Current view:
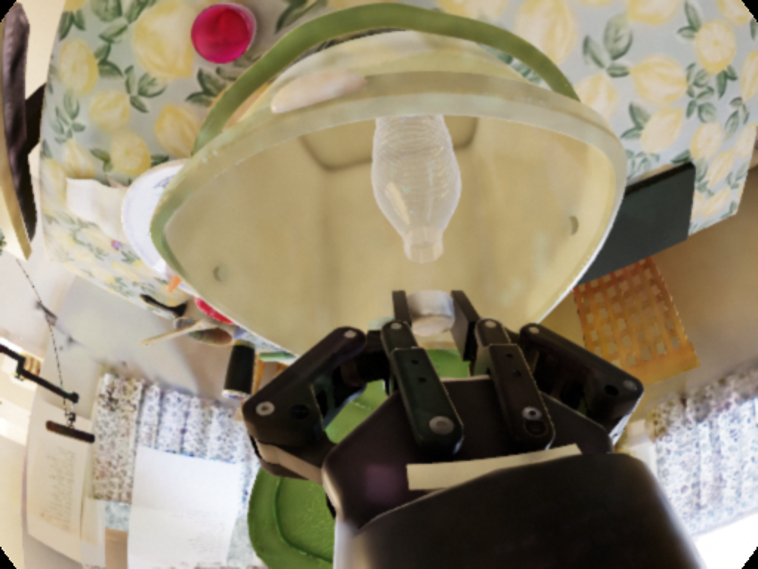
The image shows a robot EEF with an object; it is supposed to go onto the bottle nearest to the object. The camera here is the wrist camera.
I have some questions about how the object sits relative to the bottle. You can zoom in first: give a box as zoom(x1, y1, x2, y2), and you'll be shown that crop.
zoom(340, 200, 490, 350)
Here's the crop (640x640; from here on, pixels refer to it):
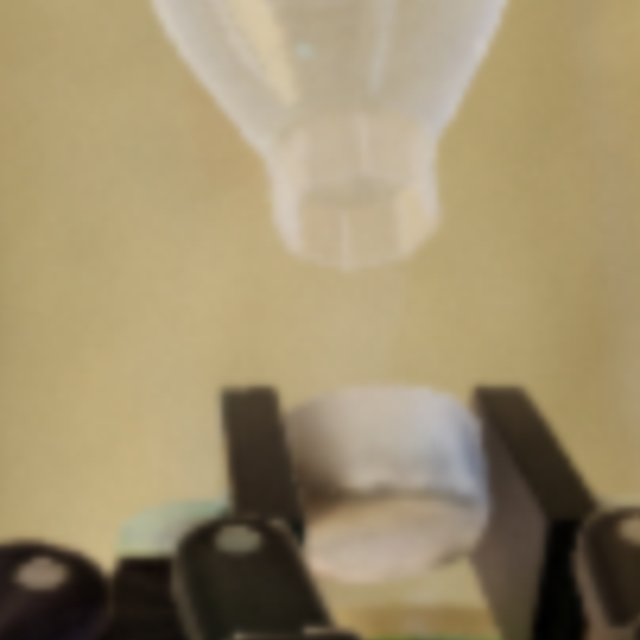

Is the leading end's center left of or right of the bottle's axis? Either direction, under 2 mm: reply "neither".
neither

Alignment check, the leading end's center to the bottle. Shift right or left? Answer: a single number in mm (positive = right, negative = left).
+0.3

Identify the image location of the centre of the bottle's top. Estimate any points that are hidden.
(356, 221)

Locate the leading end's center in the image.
(371, 438)

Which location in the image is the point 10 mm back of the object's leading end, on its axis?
(377, 509)

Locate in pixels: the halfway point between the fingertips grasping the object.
(369, 455)

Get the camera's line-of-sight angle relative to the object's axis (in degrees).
61

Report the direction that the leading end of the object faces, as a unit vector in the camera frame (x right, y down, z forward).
[0.00, -0.84, 0.54]

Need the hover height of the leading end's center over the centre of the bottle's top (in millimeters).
31.5

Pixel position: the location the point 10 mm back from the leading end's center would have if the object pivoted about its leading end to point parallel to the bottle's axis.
(376, 510)

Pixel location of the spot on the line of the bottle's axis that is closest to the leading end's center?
(372, 424)

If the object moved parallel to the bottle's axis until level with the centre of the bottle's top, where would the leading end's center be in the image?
(356, 237)
